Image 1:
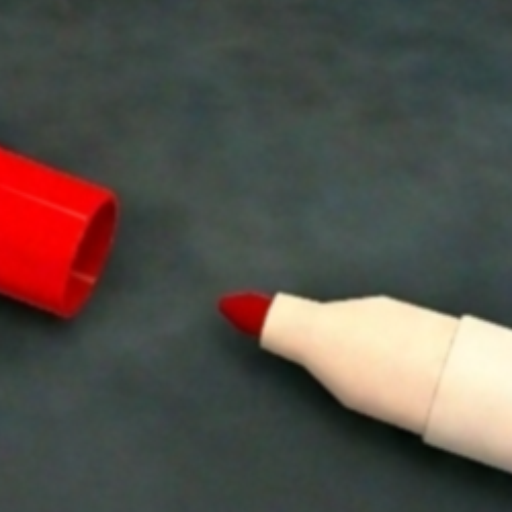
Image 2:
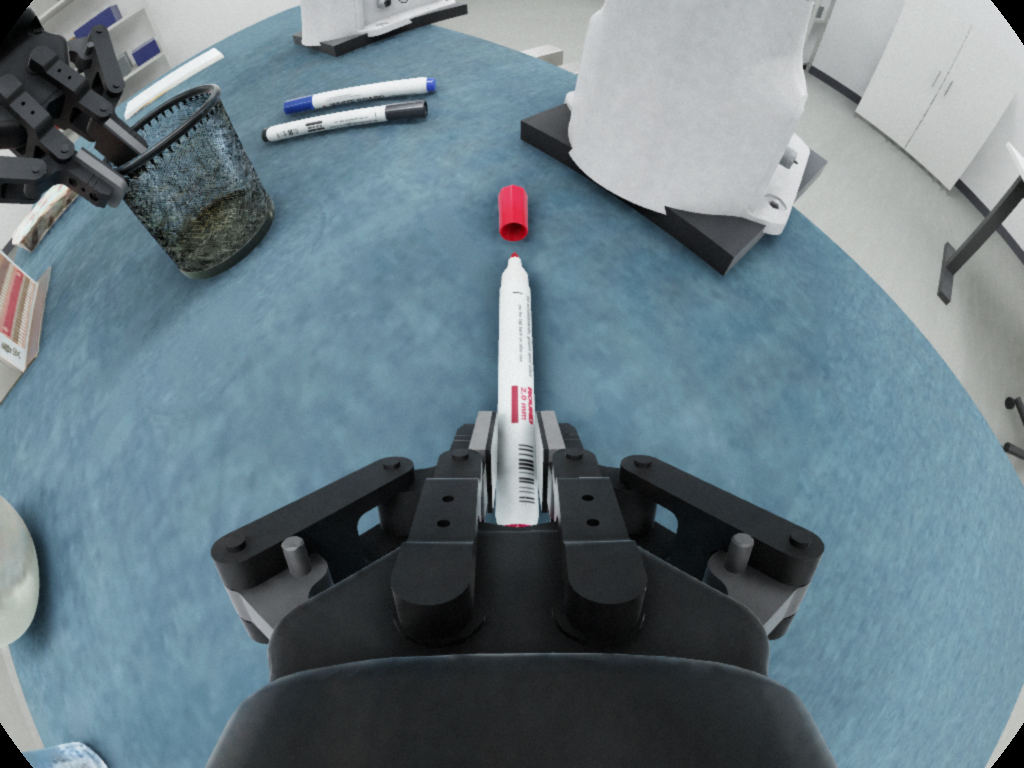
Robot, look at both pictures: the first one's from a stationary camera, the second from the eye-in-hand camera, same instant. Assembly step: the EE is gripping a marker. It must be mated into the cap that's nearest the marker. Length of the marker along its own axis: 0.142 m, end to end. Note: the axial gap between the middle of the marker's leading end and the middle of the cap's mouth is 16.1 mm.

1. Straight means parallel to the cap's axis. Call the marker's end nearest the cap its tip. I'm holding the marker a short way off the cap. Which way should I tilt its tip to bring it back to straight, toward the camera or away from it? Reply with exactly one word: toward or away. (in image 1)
toward
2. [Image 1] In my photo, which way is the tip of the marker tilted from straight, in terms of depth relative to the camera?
Away from the camera
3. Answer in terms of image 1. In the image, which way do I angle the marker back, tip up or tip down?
Tip up
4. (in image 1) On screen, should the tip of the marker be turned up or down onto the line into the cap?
up
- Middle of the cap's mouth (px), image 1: (90, 255)
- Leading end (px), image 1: (221, 303)
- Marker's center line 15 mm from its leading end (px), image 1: (347, 345)
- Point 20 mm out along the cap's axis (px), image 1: (252, 316)
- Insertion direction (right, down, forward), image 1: [-0.93, -0.34, 0.17]
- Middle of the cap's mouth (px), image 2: (513, 231)
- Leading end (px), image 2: (514, 253)
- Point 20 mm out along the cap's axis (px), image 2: (514, 258)
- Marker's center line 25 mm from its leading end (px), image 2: (514, 288)
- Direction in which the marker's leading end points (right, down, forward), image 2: [0.00, -0.87, 0.49]
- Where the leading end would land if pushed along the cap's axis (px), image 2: (514, 231)
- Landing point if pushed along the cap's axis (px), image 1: (91, 254)
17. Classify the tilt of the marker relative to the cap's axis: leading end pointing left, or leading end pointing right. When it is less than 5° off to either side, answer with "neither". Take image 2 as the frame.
neither
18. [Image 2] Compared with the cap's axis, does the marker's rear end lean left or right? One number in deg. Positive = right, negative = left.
-1
